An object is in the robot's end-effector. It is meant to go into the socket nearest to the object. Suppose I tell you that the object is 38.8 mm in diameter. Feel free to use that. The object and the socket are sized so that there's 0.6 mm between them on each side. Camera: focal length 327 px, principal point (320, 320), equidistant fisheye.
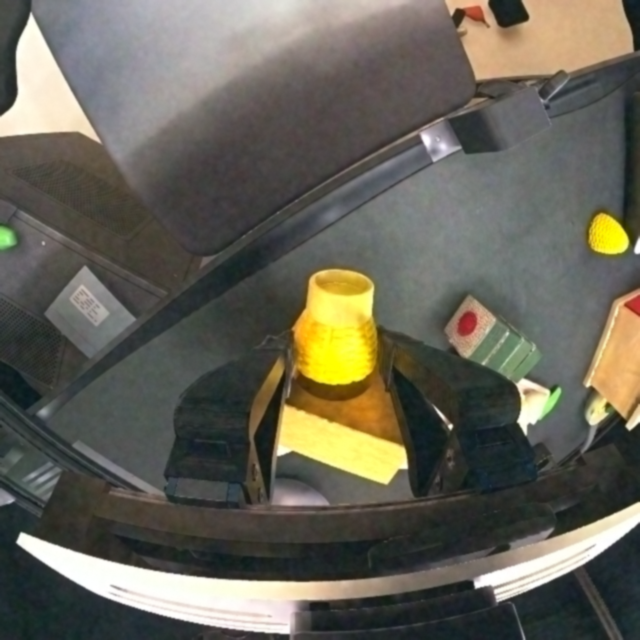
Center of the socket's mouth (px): (333, 365)
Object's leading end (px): (333, 358)
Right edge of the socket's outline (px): (375, 371)
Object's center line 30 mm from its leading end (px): (339, 301)
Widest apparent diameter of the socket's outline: 84 px
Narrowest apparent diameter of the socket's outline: 65 px
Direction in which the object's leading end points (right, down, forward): [-0.06, 0.85, 0.52]
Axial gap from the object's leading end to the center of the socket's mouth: 5.1 mm

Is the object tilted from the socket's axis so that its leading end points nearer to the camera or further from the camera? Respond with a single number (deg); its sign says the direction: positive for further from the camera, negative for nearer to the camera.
-11
